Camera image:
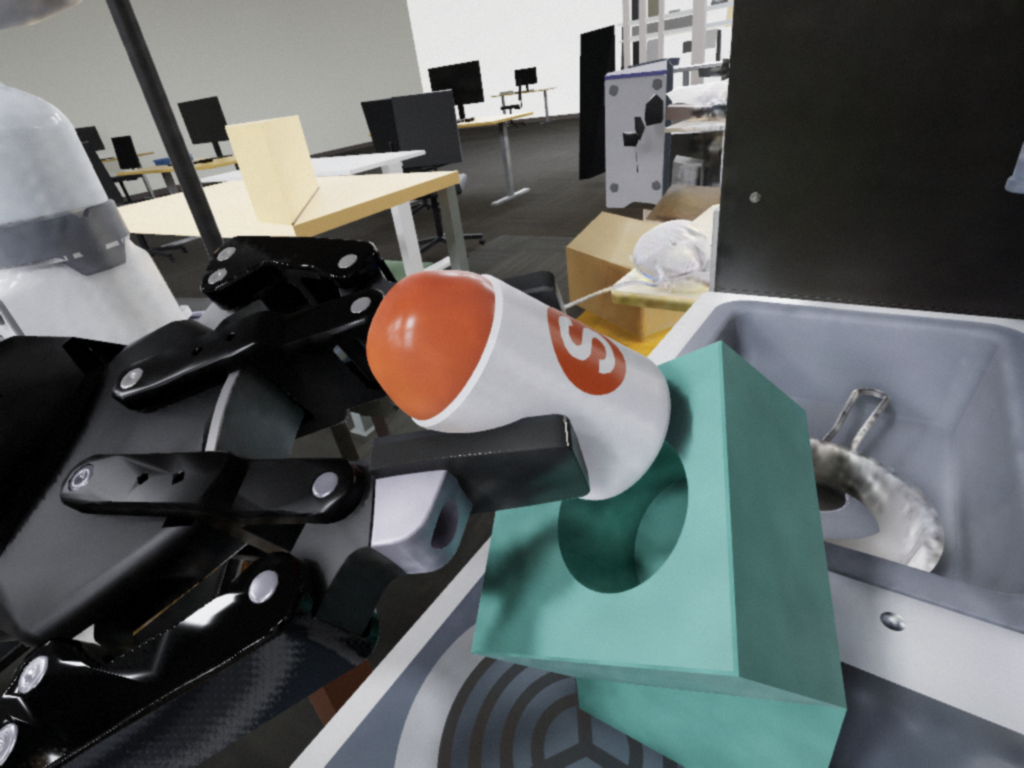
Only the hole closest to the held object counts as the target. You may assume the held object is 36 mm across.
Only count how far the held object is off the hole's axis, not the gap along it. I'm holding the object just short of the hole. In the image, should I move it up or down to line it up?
down

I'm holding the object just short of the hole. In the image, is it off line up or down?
up

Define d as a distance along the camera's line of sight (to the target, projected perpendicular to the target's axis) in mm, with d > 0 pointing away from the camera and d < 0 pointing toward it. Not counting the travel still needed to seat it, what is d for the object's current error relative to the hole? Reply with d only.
3.8

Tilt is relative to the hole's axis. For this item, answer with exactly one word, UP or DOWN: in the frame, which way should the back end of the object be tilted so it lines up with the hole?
UP

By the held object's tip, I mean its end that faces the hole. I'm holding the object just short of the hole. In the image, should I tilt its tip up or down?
Down
